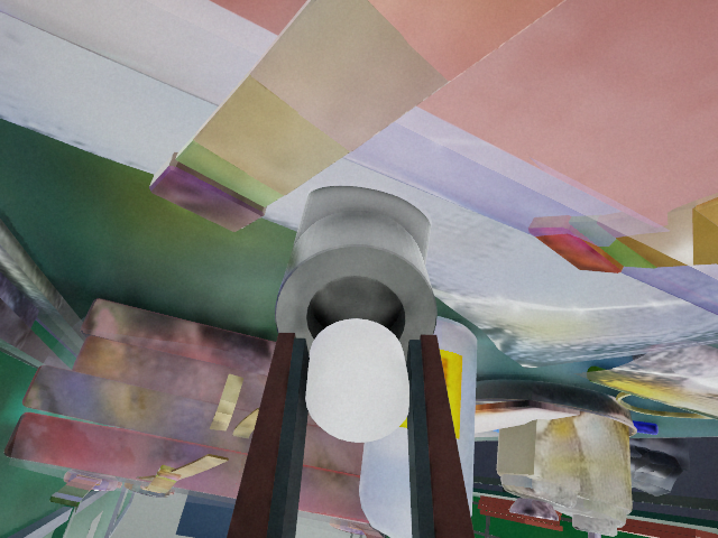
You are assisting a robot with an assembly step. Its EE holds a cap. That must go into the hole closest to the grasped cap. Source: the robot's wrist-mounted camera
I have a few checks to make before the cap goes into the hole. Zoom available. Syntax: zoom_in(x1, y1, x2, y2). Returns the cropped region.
zoom_in(250, 230, 470, 450)
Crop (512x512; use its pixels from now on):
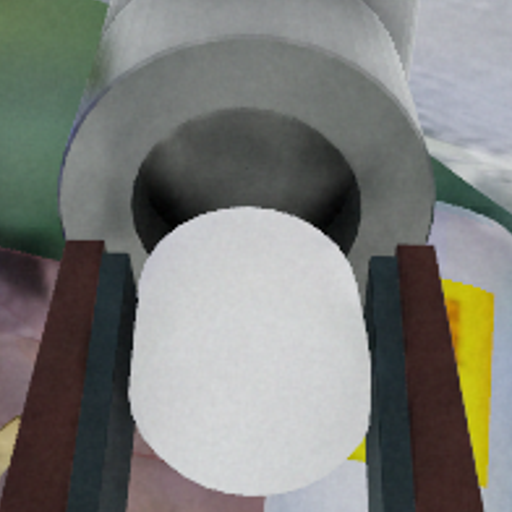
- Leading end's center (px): (247, 303)
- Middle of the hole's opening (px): (246, 210)
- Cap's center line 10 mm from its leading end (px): (245, 353)
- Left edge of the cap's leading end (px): (137, 301)
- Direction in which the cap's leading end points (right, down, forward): [0.02, -0.41, 0.91]
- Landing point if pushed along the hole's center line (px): (248, 253)
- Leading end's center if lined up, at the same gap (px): (246, 258)

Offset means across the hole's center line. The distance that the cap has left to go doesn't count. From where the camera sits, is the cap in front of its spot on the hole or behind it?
behind

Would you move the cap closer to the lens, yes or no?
Yes

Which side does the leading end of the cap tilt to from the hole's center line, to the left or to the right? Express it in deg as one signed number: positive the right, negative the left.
1.3
